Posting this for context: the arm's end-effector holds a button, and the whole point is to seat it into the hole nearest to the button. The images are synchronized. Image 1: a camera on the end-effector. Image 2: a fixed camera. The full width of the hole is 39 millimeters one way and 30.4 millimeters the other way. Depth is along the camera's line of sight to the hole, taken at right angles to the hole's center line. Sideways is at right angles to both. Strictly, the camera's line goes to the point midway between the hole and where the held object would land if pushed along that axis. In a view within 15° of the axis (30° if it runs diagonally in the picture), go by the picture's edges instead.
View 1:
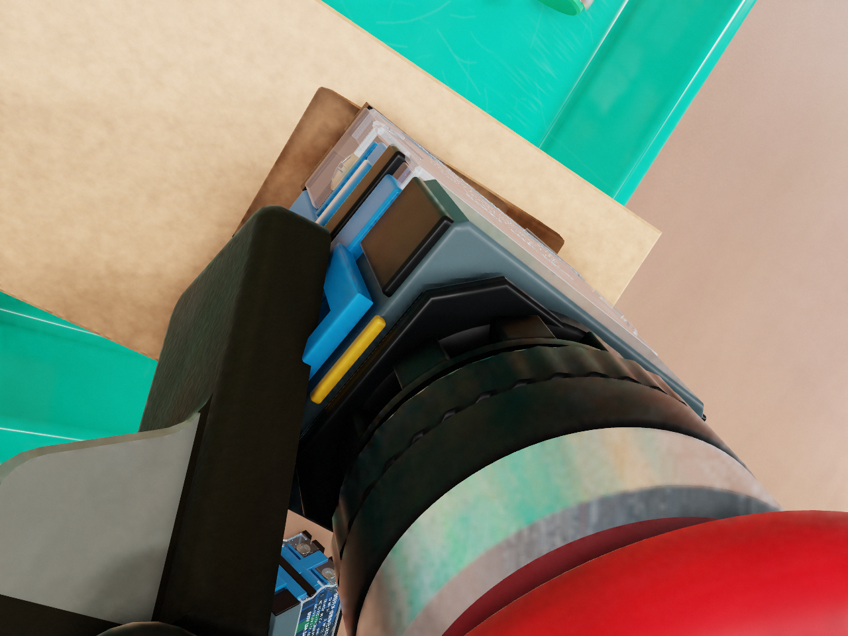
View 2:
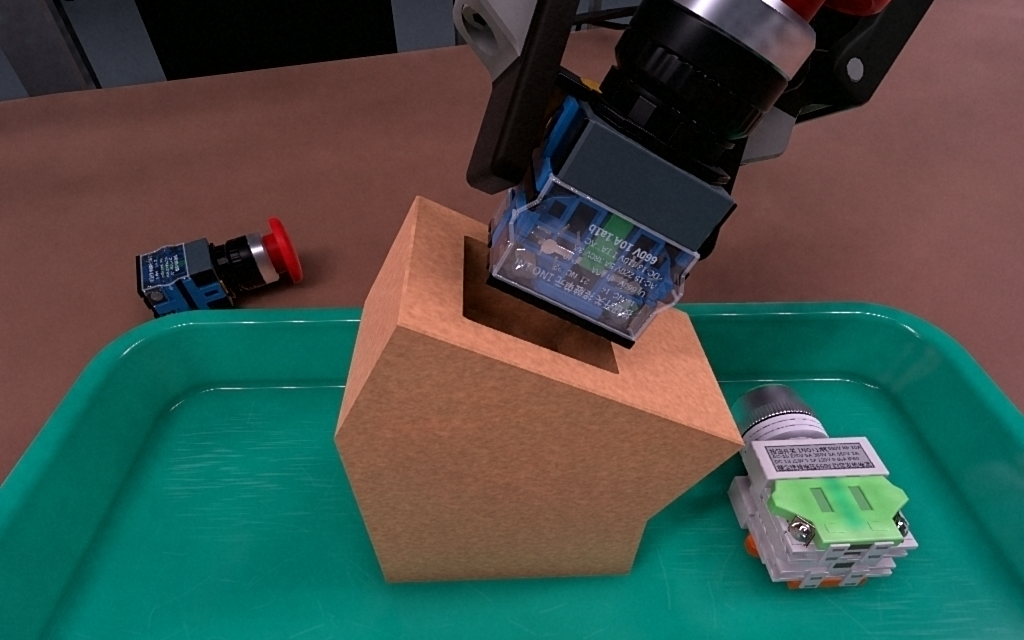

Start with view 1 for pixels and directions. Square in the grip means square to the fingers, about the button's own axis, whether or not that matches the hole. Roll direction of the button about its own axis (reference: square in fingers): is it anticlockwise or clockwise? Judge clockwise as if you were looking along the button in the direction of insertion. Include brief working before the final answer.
Across its leading end, its midline runs from (329, 367) to (477, 190)
Square in the fingers, that would run from (341, 374) to (465, 182)
So it's rolled about 7° clockwise
=> Clockwise

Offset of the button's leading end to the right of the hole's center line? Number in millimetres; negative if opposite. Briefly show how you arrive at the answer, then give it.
Leading end at (401, 281), hole at (390, 268)
Gap along the axis ≈ 6.2 mm
Pushed straight in, it lands at (388, 267)
Its miss has a component of 1.8 px to the left
Scale that way ≈ 7.59 px/mm
Offset = 1.8 / 7.59 = 0.2 mm
=> -0.2

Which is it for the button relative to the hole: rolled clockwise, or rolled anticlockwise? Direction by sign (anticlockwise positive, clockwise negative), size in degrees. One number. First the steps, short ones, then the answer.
Across its leading end, its midline runs from (329, 367) to (477, 190)
Matched to the hole, that would run from (338, 373) to (467, 183)
So it's rolled about 6° clockwise
=> -6

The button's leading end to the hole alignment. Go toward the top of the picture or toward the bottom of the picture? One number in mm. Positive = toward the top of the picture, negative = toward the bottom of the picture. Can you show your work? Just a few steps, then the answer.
Leading end at (401, 281), hole at (390, 268)
Gap along the axis ≈ 6.2 mm
Pushed straight in, it lands at (388, 267)
Its miss has a component of 1.5 px toward the top of the picture
Scale that way ≈ 7.47 px/mm
Offset = 1.5 / 7.47 = 0.2 mm
=> -0.2

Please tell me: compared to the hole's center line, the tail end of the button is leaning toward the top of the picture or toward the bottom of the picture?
Down

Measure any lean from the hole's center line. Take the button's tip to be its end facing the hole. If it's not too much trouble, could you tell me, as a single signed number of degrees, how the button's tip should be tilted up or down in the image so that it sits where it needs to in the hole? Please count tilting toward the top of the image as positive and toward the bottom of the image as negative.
-5°
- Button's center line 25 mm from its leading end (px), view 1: (453, 381)
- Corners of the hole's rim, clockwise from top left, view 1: (321, 82), (567, 238), (447, 424), (194, 301)
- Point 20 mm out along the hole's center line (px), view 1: (436, 321)
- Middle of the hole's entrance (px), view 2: (539, 302)
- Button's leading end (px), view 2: (554, 284)
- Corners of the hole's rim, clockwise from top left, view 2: (464, 234), (597, 291), (620, 375), (462, 317)
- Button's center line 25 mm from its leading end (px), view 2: (617, 189)
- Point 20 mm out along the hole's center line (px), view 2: (587, 237)
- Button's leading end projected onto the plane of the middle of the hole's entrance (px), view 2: (540, 303)
